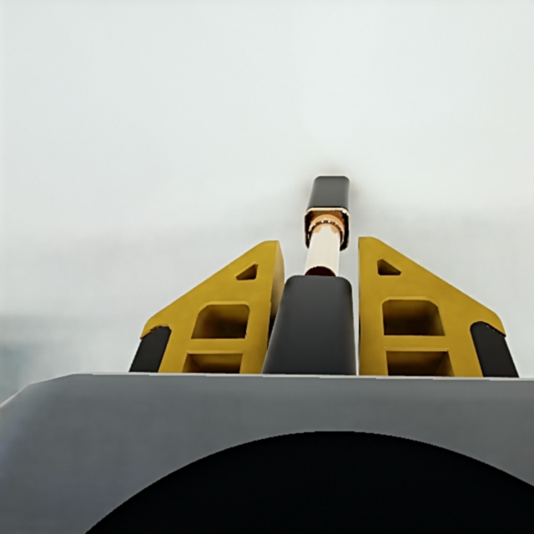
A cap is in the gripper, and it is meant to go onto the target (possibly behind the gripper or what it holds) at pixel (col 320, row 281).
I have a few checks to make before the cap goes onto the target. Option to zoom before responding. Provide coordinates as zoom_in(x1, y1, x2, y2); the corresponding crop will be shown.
zoom_in(200, 150, 480, 430)
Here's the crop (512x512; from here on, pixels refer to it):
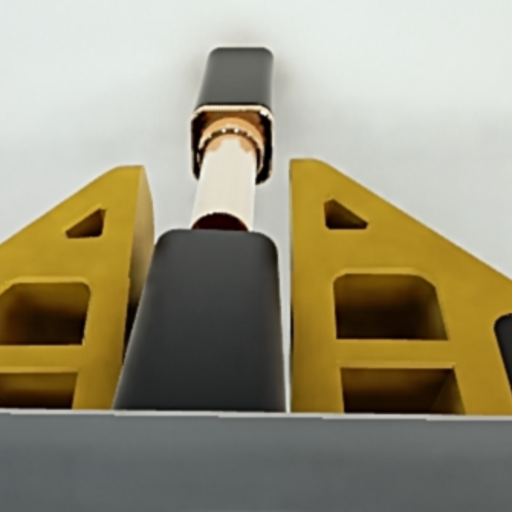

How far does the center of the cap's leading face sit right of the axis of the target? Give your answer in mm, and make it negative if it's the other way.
0.1

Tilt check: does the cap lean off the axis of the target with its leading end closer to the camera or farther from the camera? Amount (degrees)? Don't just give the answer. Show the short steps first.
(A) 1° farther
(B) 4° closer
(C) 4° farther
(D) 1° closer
Leading end at (214,286)
20 mm back along its center line: (206,369)
If it were straight, that would be at (202,380)
The difference has a component of 11.3 px closer to the camera
At about 8.22 px/mm, that's 11.3 / 8.22 = 1.4 mm
Its rear end leans asin(1.4 / 20) = 4° that way, so its leading end points farther from the camera
So: C

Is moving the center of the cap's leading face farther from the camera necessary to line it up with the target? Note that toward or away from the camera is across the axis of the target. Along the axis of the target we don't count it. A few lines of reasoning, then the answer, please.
Leading end at (214,286), target at (219,240)
Gap along the axis ≈ 21.9 mm
Pushed straight on, it lands at (224,212)
Its miss has a component of 28.4 px closer to the camera
Scale that way ≈ 6.3 px/mm
Offset = 28.4 / 6.3 = 4.5 mm
So: Yes

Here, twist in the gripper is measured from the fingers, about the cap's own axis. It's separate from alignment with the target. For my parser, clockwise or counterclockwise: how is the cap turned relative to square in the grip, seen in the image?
clockwise

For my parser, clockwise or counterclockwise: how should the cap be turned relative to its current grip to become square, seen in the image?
counterclockwise

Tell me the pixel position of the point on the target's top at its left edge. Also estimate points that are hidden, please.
(187,236)

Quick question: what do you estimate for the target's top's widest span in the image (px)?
65 px

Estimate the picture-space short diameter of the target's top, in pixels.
57 px

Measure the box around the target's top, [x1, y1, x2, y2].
[187, 211, 252, 269]

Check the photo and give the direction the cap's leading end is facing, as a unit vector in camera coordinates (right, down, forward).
[0.13, -0.35, 0.93]

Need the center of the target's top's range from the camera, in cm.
13.5 cm

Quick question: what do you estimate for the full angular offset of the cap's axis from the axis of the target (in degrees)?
4°
